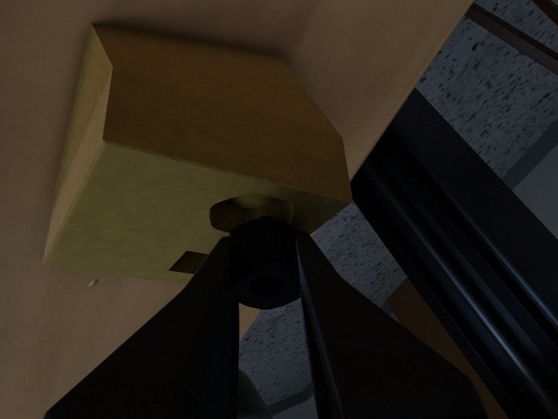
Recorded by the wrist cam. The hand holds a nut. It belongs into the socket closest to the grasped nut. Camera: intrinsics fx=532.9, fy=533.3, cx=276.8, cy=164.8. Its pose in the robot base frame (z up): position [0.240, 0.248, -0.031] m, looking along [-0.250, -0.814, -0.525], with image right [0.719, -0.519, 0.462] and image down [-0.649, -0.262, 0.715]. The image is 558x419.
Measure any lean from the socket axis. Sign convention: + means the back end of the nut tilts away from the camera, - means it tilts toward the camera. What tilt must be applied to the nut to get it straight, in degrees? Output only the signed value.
+16

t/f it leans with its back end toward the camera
true

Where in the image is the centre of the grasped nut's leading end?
(264, 240)

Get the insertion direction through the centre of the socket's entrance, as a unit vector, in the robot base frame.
[0.35, -0.20, -0.91]

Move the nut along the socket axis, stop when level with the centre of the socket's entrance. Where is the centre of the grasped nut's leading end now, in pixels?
(263, 226)

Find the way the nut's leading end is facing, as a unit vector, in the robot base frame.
[0.19, -0.42, -0.89]

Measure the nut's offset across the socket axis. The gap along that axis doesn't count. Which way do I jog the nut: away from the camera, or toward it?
toward

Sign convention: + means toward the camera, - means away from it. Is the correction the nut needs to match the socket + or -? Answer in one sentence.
The correction is +.

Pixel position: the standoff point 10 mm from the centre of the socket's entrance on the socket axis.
(253, 249)

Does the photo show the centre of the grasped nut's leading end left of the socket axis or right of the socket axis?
right

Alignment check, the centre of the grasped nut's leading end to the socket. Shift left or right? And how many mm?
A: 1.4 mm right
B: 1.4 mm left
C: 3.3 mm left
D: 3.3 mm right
C

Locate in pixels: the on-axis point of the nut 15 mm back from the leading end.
(266, 284)

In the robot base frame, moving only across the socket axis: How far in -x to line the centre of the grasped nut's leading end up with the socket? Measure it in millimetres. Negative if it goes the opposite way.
-1.2

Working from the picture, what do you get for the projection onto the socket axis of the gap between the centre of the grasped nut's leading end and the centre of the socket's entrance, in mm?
4.5 mm

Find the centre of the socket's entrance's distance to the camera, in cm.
14.8 cm
